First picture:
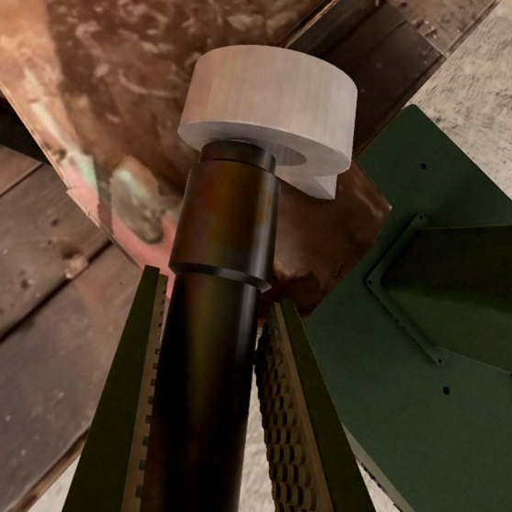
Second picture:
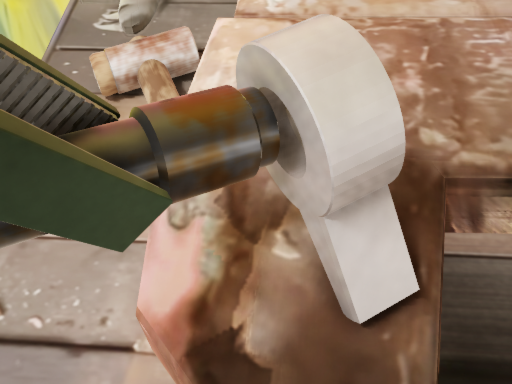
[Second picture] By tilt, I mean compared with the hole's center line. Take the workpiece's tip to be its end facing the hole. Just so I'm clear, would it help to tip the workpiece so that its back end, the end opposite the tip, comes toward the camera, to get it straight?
No

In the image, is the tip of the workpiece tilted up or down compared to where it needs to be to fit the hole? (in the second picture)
down

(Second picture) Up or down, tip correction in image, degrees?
Up 7°

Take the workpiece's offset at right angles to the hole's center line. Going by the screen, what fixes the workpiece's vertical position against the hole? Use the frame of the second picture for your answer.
Bring it lower

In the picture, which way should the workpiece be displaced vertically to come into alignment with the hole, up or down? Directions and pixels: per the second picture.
Down

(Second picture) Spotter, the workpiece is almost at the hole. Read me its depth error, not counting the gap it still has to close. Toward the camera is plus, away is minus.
-6.2 mm

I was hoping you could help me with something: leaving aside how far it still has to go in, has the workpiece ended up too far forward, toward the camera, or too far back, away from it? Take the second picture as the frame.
back
